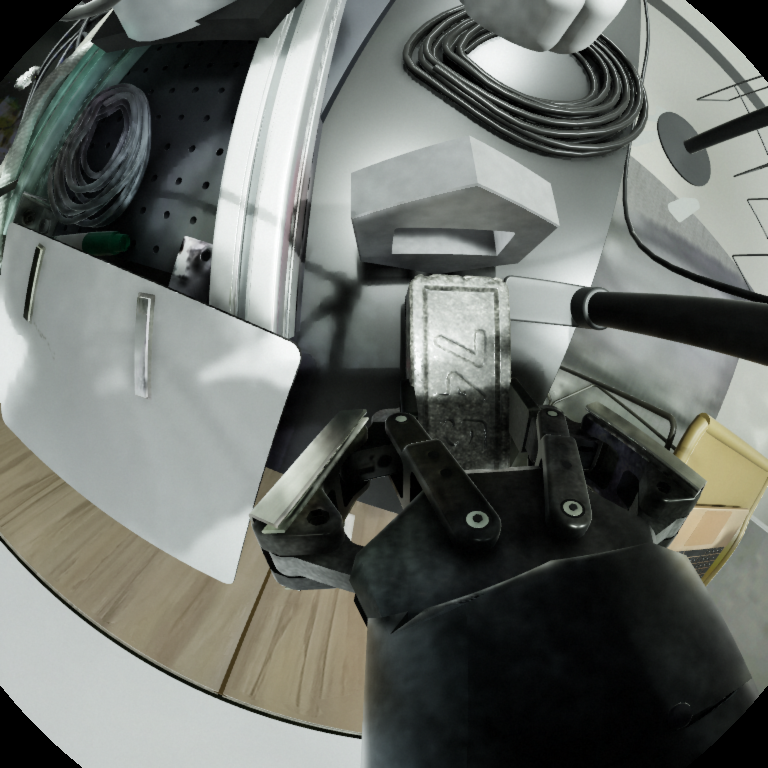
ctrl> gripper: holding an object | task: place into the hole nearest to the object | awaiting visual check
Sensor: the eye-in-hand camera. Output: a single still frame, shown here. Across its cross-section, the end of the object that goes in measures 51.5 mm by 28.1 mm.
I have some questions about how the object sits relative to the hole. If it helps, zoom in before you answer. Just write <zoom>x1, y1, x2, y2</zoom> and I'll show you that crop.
<zoom>240, 110, 640, 510</zoom>
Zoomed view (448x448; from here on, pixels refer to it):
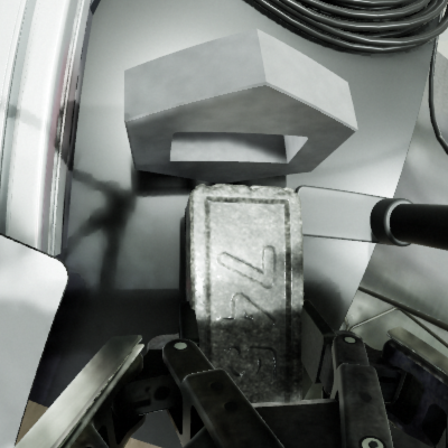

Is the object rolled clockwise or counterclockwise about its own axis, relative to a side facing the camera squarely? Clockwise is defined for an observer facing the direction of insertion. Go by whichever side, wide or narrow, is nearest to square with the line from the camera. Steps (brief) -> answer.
Across its leading end, its midline runs from [193, 190] to [284, 192]
Square to the camera, that would run from [193, 192] to [286, 189]
So it's rolled about 12° clockwise
So: clockwise

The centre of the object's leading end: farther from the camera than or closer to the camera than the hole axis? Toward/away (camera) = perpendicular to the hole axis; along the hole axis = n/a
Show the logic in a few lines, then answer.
Leading end at [239, 190], hole at [236, 148]
Gap along the axis ≈ 8.3 mm
Pushed straight in, it lands at [238, 174]
Its miss has a component of 25.8 px farther from the camera
Scale that way ≈ 0.81 px/mm
Offset = 25.8 / 0.81 = 31.9 mm
So: farther

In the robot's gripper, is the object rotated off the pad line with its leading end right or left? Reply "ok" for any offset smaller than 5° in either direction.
ok

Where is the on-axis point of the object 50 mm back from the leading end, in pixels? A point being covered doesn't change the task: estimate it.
[243, 297]

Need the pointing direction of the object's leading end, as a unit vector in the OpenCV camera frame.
[-0.02, -1.00, -0.02]

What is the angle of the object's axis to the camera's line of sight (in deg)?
74°

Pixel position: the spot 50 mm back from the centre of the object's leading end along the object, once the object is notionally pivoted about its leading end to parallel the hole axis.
[245, 297]

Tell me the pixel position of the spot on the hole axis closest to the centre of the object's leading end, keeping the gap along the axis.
[238, 167]
